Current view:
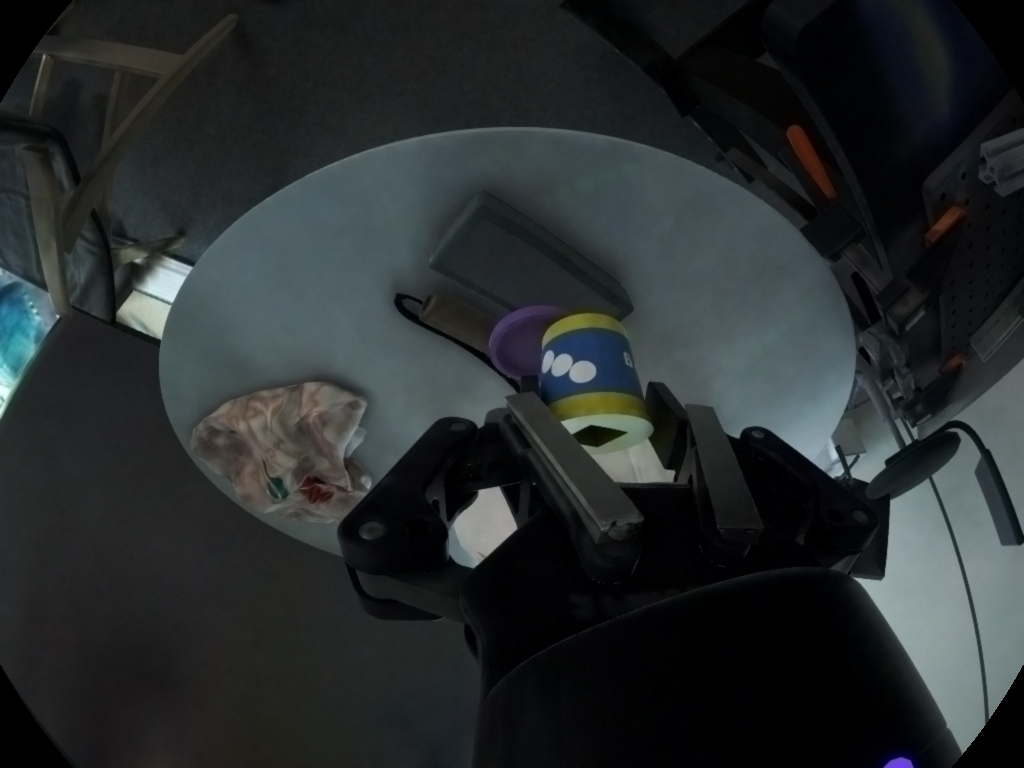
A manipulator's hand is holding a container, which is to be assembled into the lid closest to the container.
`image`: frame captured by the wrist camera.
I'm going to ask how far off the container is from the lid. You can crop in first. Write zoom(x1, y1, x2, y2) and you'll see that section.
zoom(470, 170, 790, 490)
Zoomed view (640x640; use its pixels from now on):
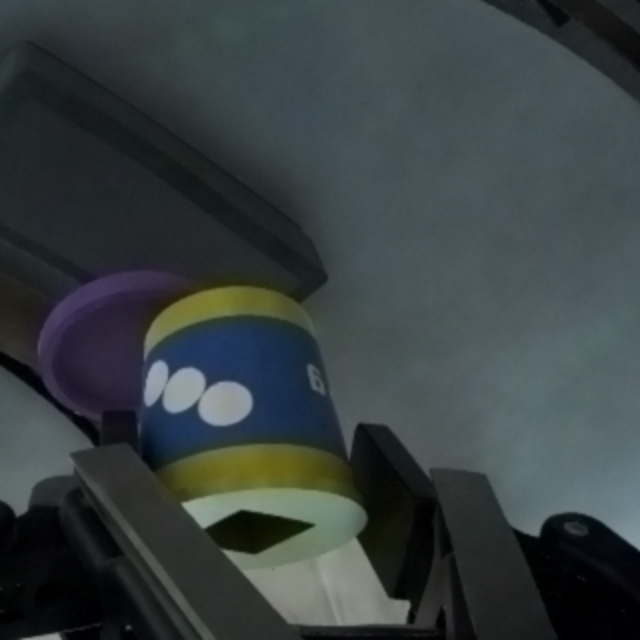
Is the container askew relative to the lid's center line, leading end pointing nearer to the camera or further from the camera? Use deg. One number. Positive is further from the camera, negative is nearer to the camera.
-12
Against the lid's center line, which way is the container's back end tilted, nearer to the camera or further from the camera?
Further
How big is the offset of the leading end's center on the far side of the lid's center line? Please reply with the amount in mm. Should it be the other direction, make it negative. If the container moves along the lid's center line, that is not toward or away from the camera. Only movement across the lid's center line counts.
-19.8
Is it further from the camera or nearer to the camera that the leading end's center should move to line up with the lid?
Further
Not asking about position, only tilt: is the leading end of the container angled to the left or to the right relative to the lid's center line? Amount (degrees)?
Right, 4°
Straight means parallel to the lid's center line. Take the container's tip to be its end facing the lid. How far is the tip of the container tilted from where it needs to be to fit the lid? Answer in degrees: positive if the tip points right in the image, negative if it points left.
+4°
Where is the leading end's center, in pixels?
[228, 335]
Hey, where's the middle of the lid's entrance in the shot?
[137, 361]
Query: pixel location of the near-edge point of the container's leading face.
[223, 284]
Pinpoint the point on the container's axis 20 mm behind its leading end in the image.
[237, 413]
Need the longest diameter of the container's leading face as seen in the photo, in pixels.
168 px
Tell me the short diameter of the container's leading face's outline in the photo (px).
93 px
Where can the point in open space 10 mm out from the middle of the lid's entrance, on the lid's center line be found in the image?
[140, 390]
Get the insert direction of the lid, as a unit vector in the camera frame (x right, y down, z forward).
[-0.03, -0.77, 0.64]
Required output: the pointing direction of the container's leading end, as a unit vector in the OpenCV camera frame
[0.00, -0.89, 0.46]
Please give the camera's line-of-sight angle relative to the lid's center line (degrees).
46°
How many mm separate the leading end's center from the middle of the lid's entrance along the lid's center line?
15.6 mm
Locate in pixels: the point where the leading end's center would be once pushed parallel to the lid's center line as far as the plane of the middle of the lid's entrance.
[218, 290]
